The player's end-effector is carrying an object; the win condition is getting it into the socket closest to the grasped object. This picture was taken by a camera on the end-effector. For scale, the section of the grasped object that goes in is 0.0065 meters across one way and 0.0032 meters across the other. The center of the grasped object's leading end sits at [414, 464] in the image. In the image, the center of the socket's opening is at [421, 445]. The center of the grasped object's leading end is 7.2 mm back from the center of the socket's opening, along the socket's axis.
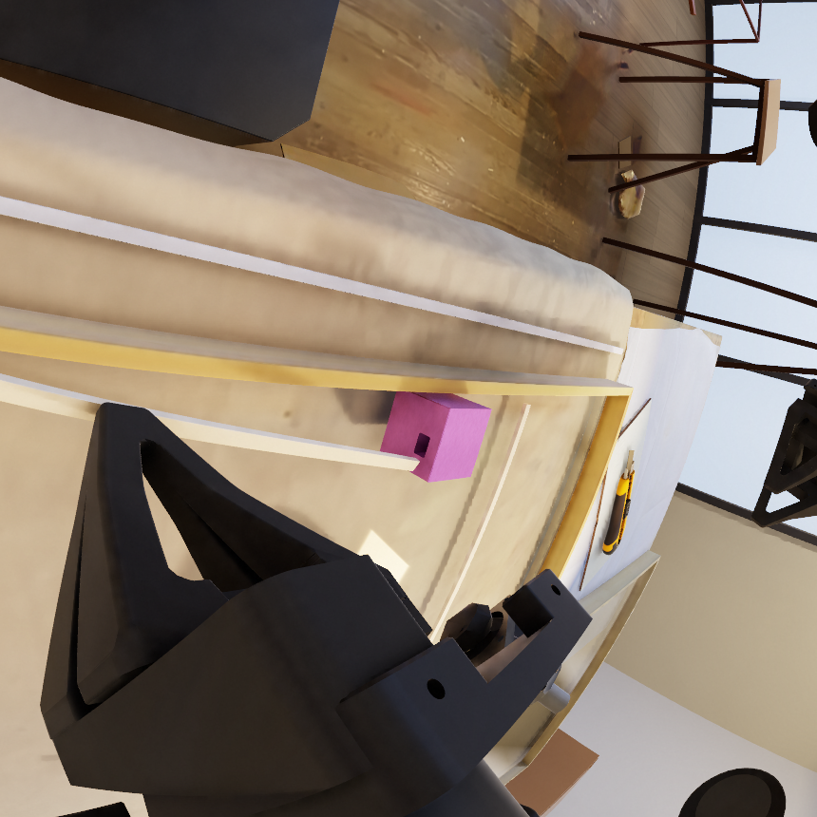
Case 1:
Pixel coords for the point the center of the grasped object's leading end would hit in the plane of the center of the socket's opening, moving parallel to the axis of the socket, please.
[424, 463]
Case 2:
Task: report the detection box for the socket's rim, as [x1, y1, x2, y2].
[413, 432, 430, 458]
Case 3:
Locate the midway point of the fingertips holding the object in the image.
[122, 409]
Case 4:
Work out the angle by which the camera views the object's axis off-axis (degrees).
31
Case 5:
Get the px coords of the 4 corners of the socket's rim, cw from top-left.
[419, 432], [430, 437], [424, 458], [413, 452]
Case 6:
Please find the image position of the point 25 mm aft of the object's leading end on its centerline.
[384, 461]
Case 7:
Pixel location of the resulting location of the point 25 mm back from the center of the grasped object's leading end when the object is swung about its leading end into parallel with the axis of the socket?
[375, 467]
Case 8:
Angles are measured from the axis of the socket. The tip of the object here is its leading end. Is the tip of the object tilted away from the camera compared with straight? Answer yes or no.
yes
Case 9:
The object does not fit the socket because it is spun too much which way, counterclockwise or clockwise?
clockwise
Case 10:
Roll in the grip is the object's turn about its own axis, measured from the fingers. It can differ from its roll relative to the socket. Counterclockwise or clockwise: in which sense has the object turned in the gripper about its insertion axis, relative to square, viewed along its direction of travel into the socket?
Counterclockwise
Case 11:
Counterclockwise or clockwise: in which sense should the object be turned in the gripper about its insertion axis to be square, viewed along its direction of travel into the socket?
Clockwise
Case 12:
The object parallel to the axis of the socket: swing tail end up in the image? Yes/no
No
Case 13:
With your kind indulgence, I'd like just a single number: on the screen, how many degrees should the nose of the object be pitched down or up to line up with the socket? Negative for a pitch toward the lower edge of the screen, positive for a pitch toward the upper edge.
+5°
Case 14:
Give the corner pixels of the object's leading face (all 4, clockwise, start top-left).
[415, 457], [420, 461], [412, 471], [408, 467]
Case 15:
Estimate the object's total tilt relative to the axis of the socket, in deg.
13
